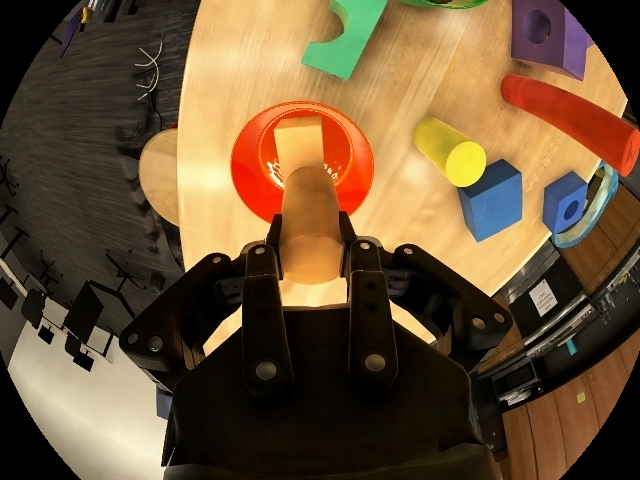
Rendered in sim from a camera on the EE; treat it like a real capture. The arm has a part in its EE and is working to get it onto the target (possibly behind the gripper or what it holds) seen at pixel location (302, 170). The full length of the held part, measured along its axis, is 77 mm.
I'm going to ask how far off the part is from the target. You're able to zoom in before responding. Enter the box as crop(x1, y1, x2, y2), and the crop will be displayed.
crop(200, 80, 430, 310)
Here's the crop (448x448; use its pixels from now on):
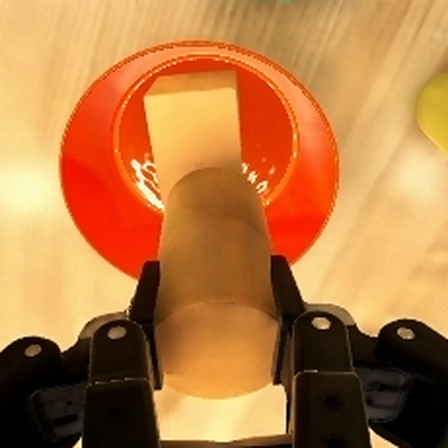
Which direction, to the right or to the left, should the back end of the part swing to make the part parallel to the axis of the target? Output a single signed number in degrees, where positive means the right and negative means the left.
-4
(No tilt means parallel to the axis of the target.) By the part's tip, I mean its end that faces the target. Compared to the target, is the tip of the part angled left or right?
Left.
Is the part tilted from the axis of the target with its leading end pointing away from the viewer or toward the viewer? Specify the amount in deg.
away, 1°
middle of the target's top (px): (199, 176)
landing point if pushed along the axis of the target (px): (216, 184)
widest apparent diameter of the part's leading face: 97 px
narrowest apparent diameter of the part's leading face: 84 px
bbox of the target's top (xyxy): [142, 88, 247, 251]
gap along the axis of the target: 23.7 mm
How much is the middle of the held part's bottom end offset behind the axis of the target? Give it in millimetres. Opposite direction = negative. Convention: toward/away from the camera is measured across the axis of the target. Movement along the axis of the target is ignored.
3.0
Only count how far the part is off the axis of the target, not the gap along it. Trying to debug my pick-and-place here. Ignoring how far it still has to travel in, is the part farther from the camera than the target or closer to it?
Farther
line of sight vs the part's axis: 29°
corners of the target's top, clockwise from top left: (142, 97), (236, 88), (247, 246), (169, 251)
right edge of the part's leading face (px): (262, 216)
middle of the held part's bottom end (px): (214, 211)
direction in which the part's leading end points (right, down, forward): [-0.06, -0.66, 0.75]
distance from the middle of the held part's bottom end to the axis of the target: 8.6 mm
